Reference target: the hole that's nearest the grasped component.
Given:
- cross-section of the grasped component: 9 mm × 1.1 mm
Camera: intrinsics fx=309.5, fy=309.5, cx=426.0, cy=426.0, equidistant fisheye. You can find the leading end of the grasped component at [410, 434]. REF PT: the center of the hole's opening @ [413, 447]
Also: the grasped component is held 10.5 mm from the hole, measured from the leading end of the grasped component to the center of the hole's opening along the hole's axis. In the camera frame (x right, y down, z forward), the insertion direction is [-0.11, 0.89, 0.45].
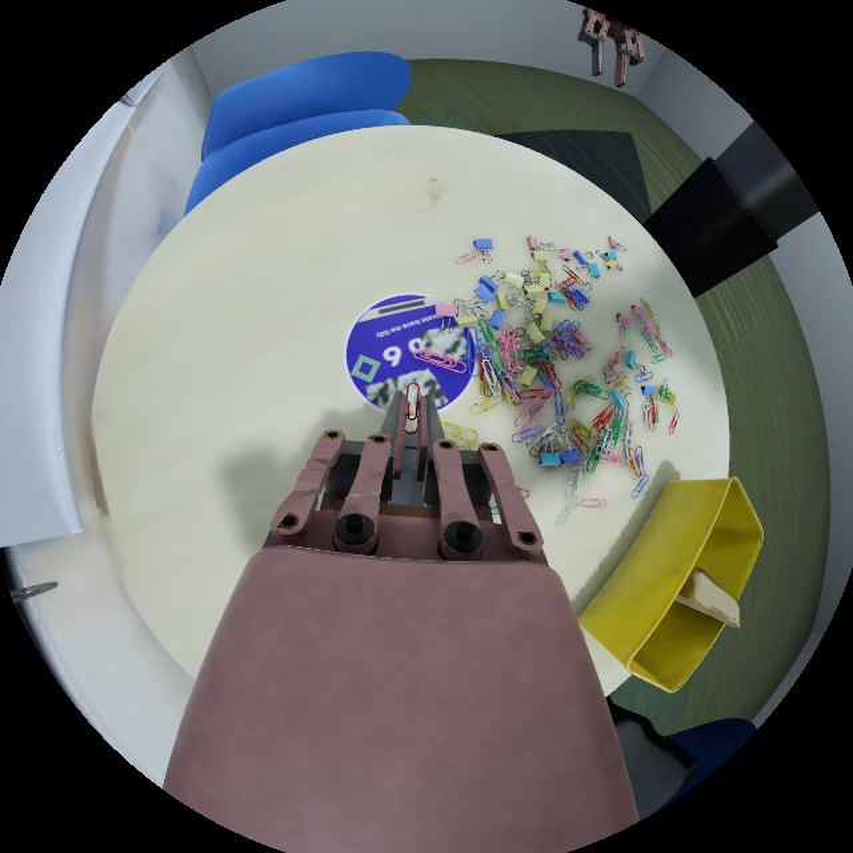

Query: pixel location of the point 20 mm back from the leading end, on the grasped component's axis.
[413, 404]
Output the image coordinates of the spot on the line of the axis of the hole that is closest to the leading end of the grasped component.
[414, 433]
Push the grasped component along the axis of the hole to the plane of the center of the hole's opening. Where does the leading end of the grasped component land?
[409, 448]
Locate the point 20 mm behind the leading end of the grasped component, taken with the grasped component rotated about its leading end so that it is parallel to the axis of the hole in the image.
[413, 404]
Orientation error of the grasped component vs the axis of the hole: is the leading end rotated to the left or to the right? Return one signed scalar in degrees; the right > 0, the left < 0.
0
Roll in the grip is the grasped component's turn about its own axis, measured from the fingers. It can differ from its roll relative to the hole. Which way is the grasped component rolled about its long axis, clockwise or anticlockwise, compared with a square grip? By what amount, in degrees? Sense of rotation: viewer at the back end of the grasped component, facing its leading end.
Hard to tell from this view: somewhere between 6° clockwise and 37° anticlockwise. I'd look again from closer, or from another side.
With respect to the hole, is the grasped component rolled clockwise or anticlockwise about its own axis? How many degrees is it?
Hard to tell from this view: somewhere between 4° clockwise and 39° anticlockwise. A closer look or another angle would help.
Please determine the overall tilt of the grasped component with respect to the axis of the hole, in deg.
0
